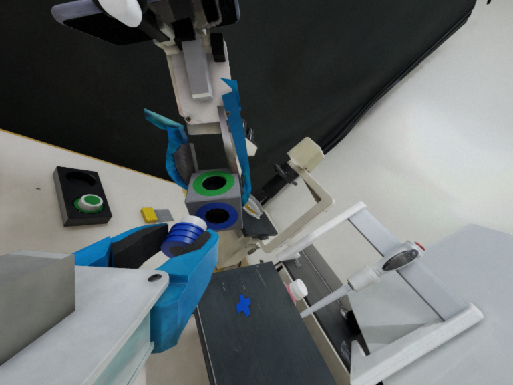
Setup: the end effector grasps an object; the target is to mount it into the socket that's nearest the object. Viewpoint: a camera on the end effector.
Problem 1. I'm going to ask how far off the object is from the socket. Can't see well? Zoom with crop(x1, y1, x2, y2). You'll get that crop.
crop(120, 160, 250, 290)
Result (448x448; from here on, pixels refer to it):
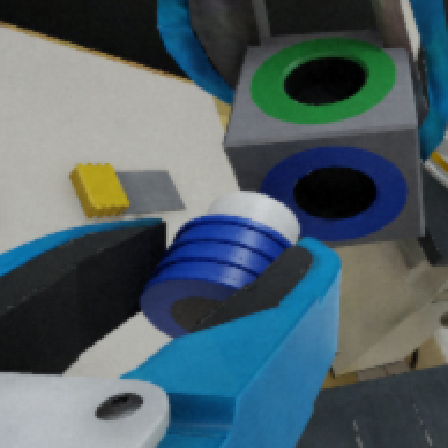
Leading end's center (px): [255, 220]
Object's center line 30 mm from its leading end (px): [222, 293]
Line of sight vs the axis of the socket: 49°
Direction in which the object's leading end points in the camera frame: [0.05, -0.62, 0.78]
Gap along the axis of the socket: 17 mm
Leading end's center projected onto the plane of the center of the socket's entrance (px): [261, 185]
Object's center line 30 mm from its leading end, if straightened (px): [244, 294]
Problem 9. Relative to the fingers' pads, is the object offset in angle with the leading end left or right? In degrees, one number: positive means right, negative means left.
-1
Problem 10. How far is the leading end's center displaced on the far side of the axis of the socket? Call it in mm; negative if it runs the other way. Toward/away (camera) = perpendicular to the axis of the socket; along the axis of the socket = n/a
-6
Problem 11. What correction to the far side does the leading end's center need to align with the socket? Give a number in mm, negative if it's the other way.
6
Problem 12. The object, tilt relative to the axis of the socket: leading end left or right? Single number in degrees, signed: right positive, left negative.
13
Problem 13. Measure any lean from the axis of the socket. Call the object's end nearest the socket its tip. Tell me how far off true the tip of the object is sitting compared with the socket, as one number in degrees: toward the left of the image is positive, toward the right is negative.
-13°
